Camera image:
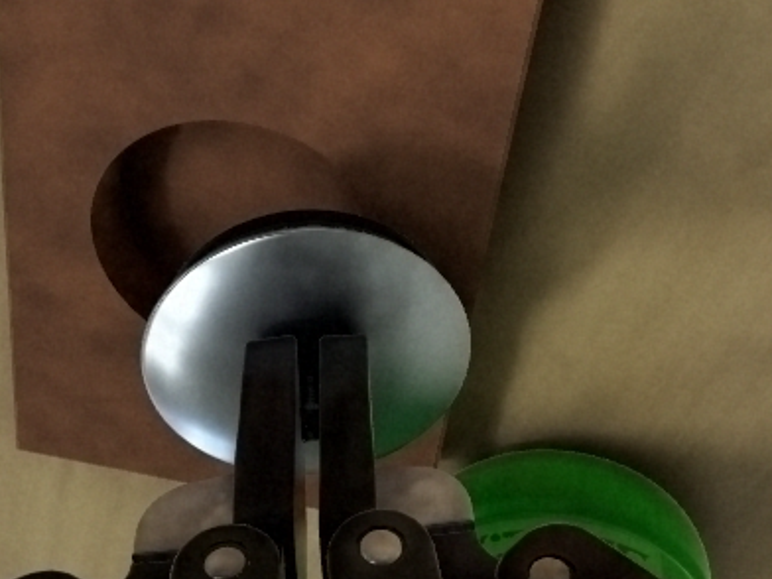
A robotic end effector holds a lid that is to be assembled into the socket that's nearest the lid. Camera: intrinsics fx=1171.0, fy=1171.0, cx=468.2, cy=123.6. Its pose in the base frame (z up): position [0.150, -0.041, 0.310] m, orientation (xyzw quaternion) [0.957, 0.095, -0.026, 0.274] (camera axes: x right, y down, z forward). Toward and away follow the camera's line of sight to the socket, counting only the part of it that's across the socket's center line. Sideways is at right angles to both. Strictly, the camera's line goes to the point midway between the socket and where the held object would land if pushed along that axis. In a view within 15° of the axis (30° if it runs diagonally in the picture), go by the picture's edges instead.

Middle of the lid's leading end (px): [308, 324]
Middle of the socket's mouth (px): [239, 249]
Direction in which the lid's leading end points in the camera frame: [-0.13, -0.52, 0.84]
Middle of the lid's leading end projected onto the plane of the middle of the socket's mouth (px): [327, 264]
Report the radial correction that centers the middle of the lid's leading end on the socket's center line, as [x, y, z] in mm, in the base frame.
[-15.6, -0.6, 0.0]
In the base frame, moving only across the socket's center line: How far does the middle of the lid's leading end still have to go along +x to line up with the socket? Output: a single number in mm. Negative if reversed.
-15.6
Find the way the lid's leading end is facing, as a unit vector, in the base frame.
[-0.23, -0.03, -0.97]
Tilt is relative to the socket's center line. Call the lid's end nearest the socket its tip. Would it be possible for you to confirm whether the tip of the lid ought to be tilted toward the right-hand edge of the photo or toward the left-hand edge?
It ought to be tilted toward the right-hand edge.
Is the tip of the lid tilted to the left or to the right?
The tip is tilted to the left.
